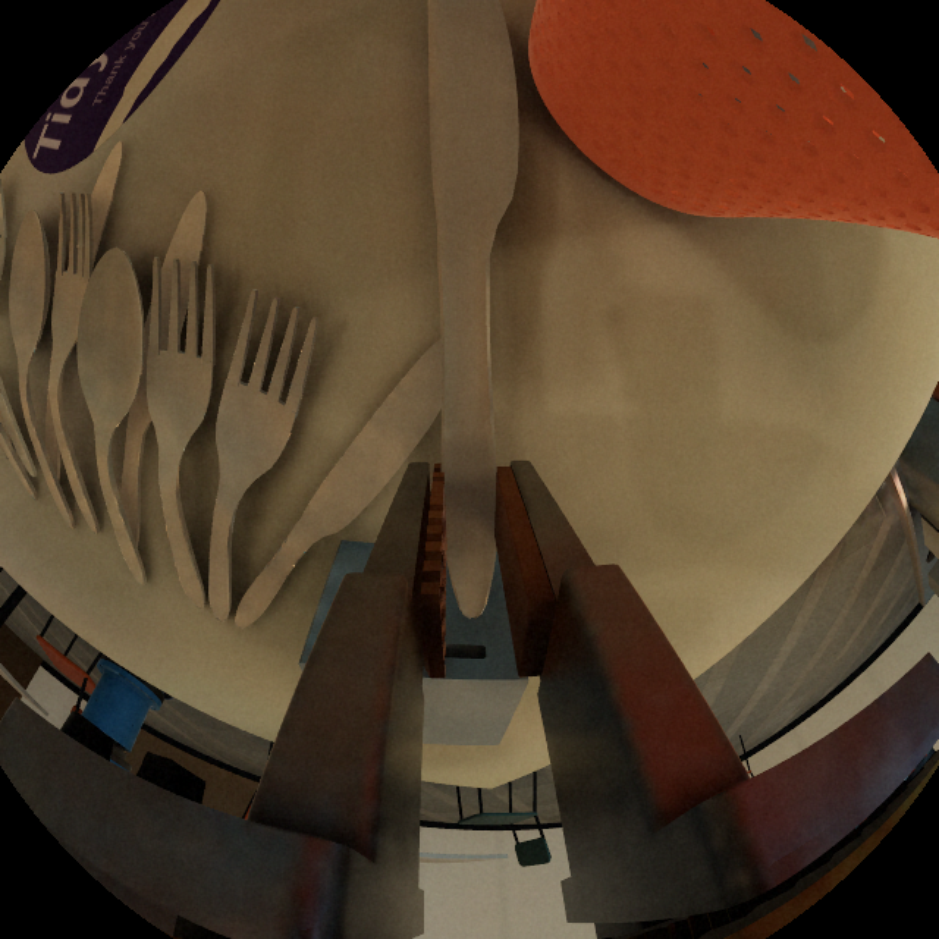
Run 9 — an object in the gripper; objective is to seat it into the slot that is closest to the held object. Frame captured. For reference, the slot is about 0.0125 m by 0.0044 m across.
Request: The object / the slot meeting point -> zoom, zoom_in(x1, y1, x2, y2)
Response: zoom_in(370, 500, 560, 690)
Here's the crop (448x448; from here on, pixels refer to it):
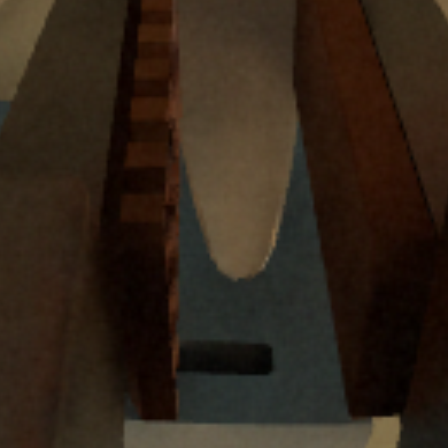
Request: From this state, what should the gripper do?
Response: Swing the object's back end 7 degrees to the right and 5 degrees toward the viewer, pivoting on its leading end. Shift the object 1.3 mm to the left and 3.3 mm toward the viewer. Then guide it straight in.
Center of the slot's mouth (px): (215, 357)
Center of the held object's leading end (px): (241, 271)
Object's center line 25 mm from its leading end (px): (235, 66)
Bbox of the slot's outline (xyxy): [157, 338, 274, 375]
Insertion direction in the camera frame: [-0.09, 0.87, 0.48]
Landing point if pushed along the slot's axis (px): (231, 335)
